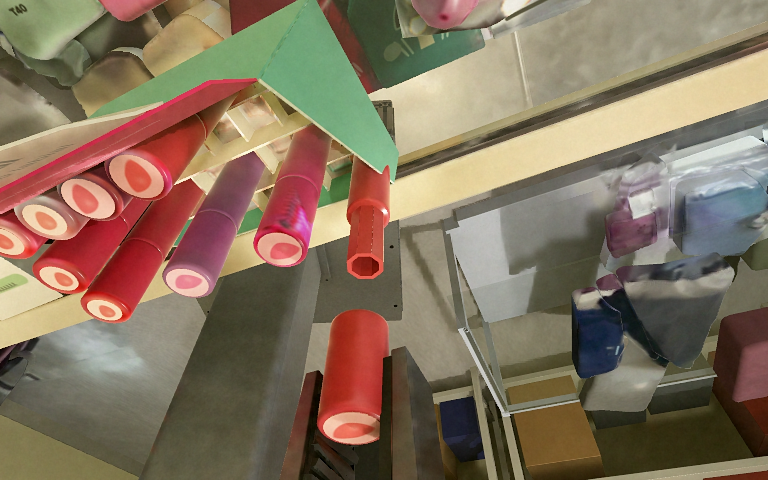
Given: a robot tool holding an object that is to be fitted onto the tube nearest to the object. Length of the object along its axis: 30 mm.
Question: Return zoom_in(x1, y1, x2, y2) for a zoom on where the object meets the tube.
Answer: zoom_in(170, 100, 500, 430)
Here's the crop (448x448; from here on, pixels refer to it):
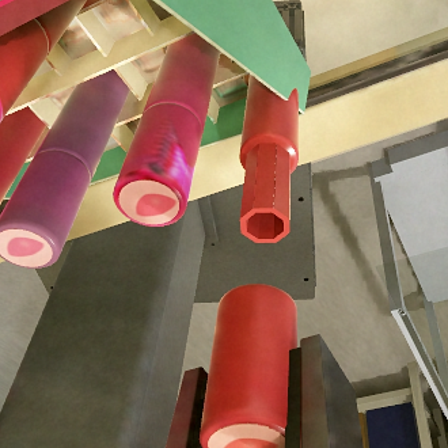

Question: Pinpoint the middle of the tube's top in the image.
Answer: [264, 226]

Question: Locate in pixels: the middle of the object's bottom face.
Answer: [257, 309]

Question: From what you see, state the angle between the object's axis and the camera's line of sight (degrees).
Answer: 49

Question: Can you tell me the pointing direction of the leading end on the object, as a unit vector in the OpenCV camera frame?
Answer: [0.01, -0.60, 0.80]

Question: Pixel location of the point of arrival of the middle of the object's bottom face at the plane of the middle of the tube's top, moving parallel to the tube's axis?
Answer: [263, 227]

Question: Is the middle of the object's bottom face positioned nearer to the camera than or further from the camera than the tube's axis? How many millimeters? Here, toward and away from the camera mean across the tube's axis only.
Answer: 0.5 mm further

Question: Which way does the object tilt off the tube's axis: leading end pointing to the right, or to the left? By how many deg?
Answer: 0 degrees

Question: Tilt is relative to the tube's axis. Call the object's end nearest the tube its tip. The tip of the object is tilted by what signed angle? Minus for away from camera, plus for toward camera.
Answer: -4°

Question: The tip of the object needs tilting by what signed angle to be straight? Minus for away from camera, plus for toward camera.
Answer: +4°

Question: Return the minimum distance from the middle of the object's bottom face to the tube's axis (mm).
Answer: 0.6
